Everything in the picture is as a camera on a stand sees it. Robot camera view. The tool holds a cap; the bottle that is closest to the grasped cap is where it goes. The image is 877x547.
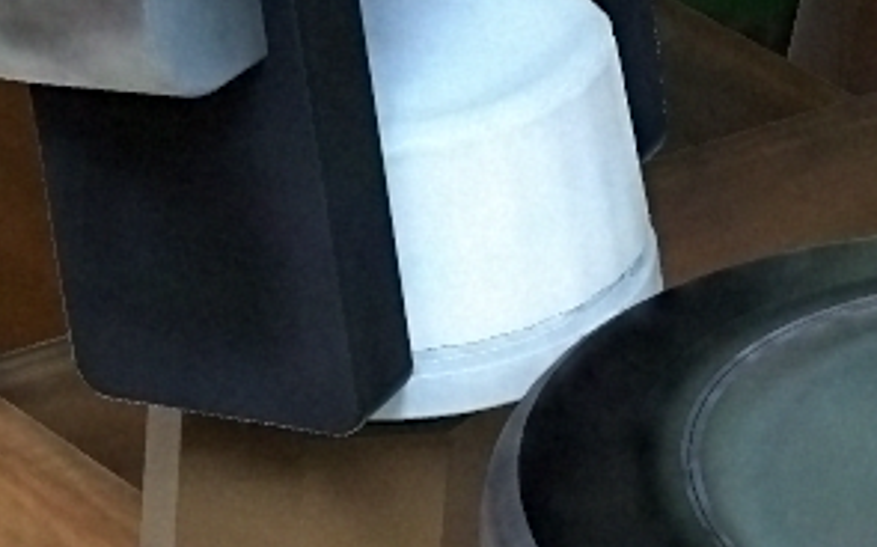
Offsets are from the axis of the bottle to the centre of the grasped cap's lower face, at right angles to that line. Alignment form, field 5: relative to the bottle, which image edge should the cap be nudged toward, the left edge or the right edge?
Left edge
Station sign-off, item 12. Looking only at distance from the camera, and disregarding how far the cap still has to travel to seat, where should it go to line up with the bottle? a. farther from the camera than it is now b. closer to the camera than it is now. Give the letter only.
a
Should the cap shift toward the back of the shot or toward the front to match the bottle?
Toward the back
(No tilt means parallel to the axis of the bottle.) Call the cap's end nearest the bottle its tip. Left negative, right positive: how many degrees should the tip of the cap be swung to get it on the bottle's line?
-11.2°
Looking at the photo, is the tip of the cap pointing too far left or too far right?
It's pointing too far right.
